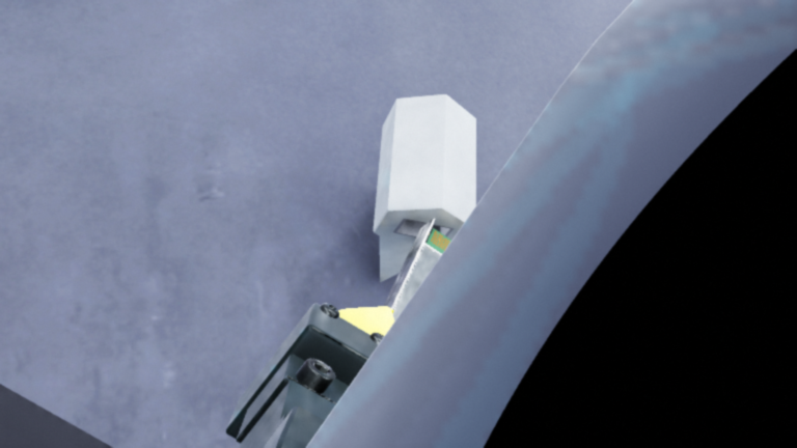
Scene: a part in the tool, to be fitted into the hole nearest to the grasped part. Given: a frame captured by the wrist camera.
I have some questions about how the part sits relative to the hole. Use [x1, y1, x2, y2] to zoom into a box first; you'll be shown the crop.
[360, 170, 520, 330]
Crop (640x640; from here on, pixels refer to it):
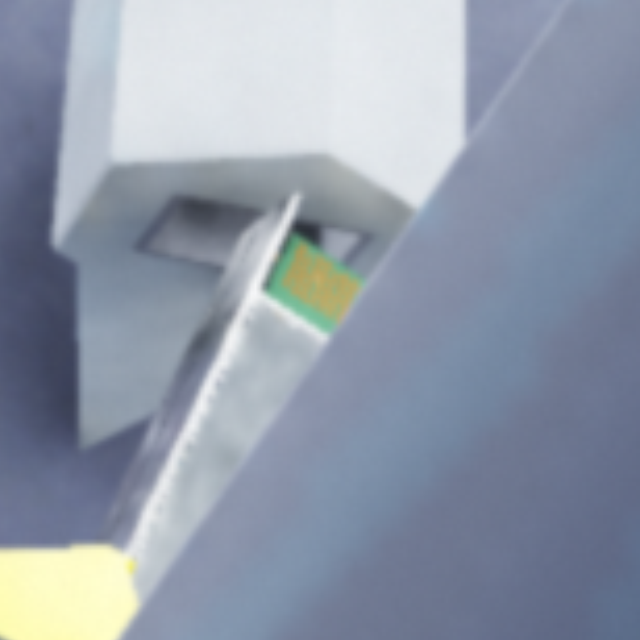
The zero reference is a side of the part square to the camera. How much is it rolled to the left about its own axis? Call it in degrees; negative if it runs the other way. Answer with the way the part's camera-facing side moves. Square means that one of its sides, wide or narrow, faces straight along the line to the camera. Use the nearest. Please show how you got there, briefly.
Across its leading end, its midline runs from (270,203) to (416,301)
Square to the camera, that would run from (261,216) to (427,289)
So it's rolled about 17° to the right
So: -17
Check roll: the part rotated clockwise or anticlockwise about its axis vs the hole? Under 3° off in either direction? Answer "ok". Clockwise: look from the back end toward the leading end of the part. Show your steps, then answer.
Across its leading end, its midline runs from (270,203) to (416,301)
Matched to the hole, that would run from (265,208) to (422,296)
So it's rolled about 7° clockwise
So: clockwise
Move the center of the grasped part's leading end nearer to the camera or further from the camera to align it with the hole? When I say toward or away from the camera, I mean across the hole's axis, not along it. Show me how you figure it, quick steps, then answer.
Leading end at (344,253), hole at (253,242)
Gap along the axis ≈ 3.3 mm
Pushed straight in, it lands at (345,214)
Its miss has a component of 32.5 px nearer to the camera
Scale that way ≈ 5.82 px/mm
Offset = 32.5 / 5.82 = 5.6 mm
So: further
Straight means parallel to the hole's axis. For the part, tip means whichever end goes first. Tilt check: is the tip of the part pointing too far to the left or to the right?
right
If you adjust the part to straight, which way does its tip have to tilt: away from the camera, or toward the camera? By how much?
Toward the camera, 10 degrees
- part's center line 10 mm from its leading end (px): (298,355)
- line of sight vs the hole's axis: 64°
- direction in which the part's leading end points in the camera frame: [0.38, -0.75, 0.55]
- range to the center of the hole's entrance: 19.2 cm
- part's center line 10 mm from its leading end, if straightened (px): (340,374)
